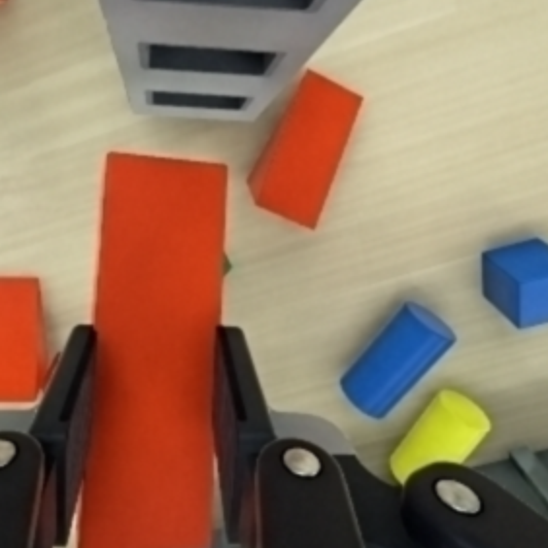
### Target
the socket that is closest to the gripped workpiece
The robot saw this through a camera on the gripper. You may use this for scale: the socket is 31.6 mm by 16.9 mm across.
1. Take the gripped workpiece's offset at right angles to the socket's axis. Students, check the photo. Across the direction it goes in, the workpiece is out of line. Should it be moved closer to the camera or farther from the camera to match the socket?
Farther
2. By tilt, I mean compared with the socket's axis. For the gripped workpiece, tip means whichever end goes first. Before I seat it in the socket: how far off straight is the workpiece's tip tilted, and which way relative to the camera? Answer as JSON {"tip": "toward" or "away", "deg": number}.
{"tip": "away", "deg": 4}
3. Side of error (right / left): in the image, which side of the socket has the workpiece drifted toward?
Left
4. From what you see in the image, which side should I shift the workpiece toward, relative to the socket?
The right
